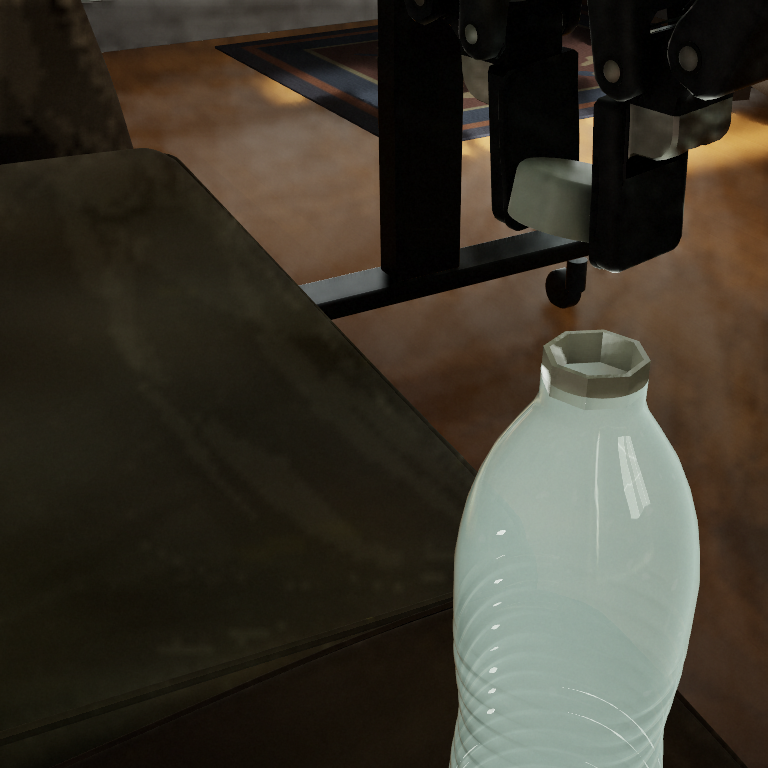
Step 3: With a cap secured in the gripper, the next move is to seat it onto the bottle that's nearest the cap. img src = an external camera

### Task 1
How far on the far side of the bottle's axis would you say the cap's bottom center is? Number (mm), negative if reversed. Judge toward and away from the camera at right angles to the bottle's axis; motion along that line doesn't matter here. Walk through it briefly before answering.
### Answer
Bottom at (571, 224), bottle at (596, 352)
Gap along the axis ≈ 28.2 mm
Pushed straight on, it lands at (563, 335)
Its miss has a component of 14.9 px to the far side
Scale that way ≈ 1.95 px/mm
Offset = 14.9 / 1.95 = 7.6 mm
Final answer: 7.6
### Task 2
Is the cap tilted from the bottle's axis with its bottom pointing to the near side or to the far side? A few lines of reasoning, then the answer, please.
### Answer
Bottom at (571, 224)
10 mm back along its center line: (581, 181)
If it were straight, that would be at (574, 181)
The difference has a component of 2.2 px to the far side
At about 1.5 px/mm, that's 2.2 / 1.5 = 1.5 mm
Its top leans asin(1.5 / 10) = 9° that way, so its bottom points to the near side
Final answer: Near side
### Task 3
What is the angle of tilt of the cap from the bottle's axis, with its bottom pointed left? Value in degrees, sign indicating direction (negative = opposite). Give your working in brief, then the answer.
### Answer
Bottom at (571, 224)
10 mm back along its center line: (581, 181)
If it were straight, that would be at (574, 181)
The difference has a component of 7.0 px right
At about 4.56 px/mm, that's 7.0 / 4.56 = 1.5 mm
Its top leans asin(1.5 / 10) = 9° that way, so its bottom points left
Final answer: 9
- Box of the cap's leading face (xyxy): [507, 205, 636, 245]
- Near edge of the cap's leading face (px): (570, 240)
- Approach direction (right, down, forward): [0.01, 0.87, 0.50]
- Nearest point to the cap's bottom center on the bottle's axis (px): (606, 239)
